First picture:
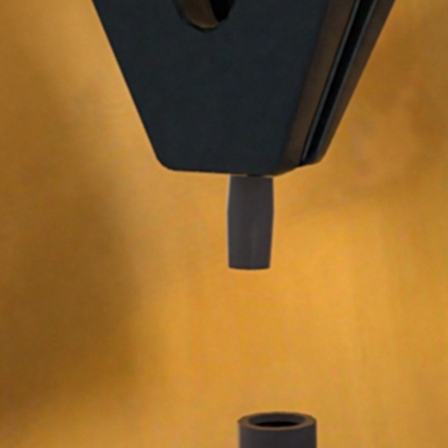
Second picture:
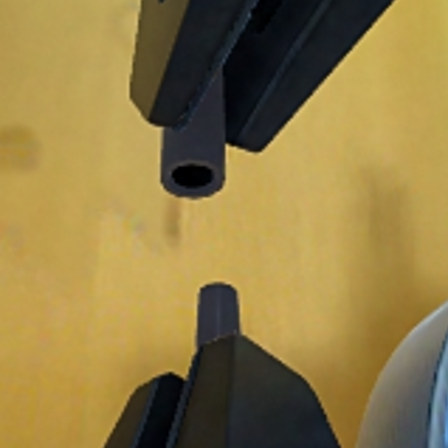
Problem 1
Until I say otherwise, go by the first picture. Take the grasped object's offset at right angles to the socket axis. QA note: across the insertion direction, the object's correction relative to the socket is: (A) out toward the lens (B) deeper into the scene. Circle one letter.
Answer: B

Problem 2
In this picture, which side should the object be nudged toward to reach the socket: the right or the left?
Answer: It should be nudged toward the right.

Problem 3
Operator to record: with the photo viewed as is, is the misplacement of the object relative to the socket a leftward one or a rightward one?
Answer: Leftward

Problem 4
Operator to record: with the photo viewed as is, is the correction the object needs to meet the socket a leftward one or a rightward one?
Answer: Rightward

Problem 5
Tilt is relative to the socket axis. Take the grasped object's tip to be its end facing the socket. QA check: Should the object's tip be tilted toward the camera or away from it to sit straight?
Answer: The tip should be tilted 5° toward the camera.

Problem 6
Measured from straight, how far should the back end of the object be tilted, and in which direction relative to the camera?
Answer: 5°, away from the camera

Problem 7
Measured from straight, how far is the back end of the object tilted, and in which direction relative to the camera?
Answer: 5°, toward the camera
